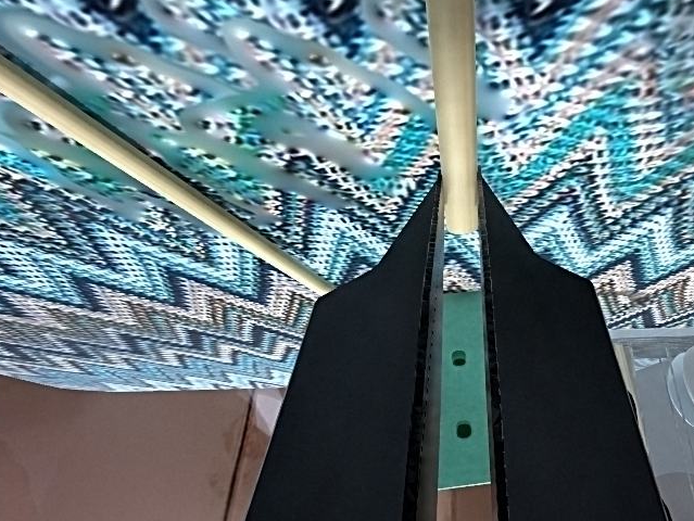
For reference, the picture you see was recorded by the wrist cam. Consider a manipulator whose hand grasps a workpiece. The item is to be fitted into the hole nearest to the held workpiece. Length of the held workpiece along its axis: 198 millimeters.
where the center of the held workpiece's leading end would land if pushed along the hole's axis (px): [466, 371]
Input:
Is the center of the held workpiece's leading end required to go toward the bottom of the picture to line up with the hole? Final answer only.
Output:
no
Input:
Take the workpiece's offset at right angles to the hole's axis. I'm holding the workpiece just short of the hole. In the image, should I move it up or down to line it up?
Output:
up
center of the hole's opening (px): [458, 358]
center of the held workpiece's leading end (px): [462, 225]
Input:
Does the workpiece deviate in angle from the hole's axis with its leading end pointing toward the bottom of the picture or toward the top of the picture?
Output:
down
